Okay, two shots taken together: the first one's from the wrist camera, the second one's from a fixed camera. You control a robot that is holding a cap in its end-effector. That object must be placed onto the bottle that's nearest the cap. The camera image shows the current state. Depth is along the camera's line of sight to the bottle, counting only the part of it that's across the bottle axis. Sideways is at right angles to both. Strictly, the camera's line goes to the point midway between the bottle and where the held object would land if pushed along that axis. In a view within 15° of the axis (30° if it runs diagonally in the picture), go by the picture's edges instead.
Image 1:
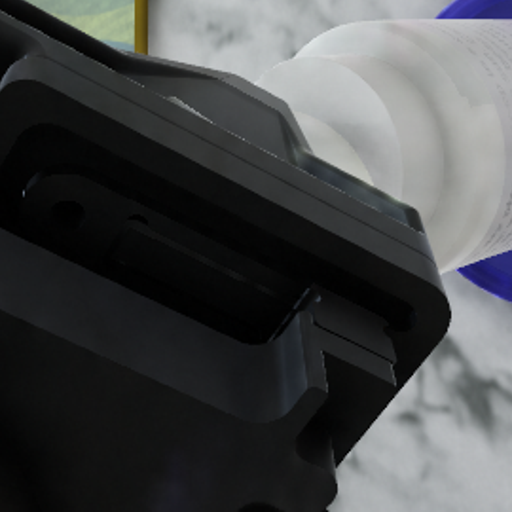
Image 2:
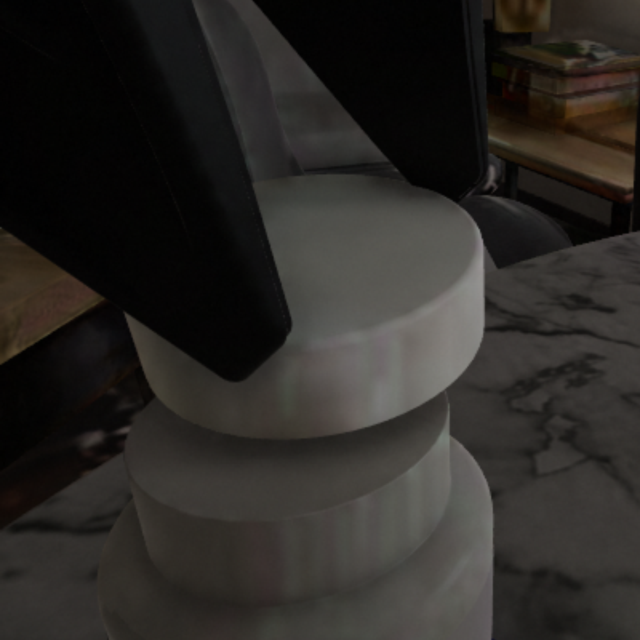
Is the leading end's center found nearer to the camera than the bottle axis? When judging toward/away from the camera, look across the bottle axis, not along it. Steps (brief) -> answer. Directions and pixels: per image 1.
Image 1: leading end at [276, 233], bottle at [311, 163]
Image 2: leading end at [325, 329], bottle at [297, 413]
Let g be the gap along the axis, d the offset away from image 1's camera, and s the offset downward in image 1
s ≈ 11.5 mm
In image 1 it looks 8.6 mm out along the axis: 0.6 g + 0.8 d - 0.04 s = 8.6
In image 2 it looks 11.6 mm out along the axis: 0.82 g + 0.09 d + 0.57 s = 11.6
Solving: g = 5.3 mm, d = 7.3 mm
Final answer: no

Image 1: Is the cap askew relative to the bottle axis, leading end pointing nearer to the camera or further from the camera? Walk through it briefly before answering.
If it were straight, the cap would be seen about 40° from end-on
It's seen about 35° from end-on
Its rear end leans 40 - 35 = 5° nearer to the camera, so its leading end points further from the camera
Final answer: further
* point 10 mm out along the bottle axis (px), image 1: [278, 169]
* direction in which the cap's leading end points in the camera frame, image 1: [0.58, 0.08, 0.81]
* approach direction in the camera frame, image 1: [0.63, -0.03, 0.78]
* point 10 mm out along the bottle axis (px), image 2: [288, 351]
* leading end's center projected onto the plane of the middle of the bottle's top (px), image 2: [328, 360]
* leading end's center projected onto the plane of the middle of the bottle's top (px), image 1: [294, 229]
